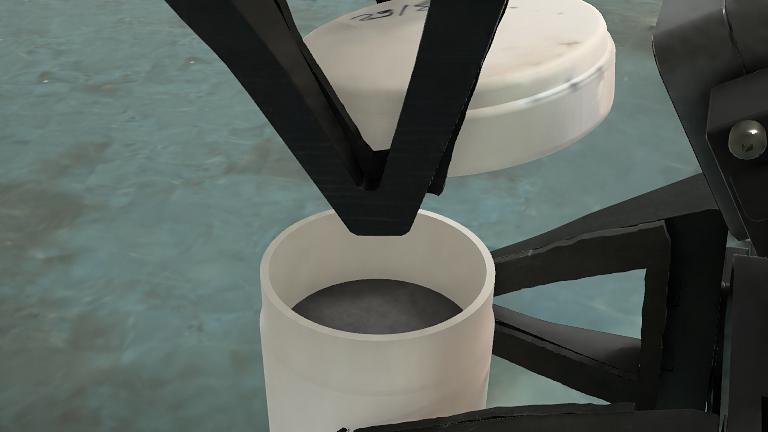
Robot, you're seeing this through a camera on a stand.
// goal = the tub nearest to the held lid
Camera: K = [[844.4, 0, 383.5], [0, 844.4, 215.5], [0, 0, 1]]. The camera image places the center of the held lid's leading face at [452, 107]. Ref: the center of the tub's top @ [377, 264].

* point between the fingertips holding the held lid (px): [419, 135]
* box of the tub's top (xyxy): [259, 204, 494, 339]
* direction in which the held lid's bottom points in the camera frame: [0.13, 0.86, 0.49]
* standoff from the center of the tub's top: 39.9 mm
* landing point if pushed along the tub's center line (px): [442, 270]
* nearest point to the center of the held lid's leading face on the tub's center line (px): [379, 102]
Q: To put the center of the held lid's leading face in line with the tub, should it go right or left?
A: left
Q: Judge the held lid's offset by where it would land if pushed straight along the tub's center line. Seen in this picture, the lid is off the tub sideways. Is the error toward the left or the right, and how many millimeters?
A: Toward the right, 14.7 mm
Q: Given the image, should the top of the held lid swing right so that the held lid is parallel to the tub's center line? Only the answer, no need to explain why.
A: yes
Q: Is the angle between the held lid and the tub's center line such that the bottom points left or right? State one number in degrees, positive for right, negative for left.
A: 8
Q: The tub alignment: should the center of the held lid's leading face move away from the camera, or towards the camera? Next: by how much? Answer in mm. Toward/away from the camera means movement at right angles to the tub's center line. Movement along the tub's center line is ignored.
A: away, 1.4 mm
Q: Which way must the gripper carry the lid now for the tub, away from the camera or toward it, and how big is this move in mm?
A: Away from the camera, 1.4 mm.
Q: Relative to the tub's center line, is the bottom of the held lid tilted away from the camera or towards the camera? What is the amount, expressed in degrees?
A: towards, 2 deg
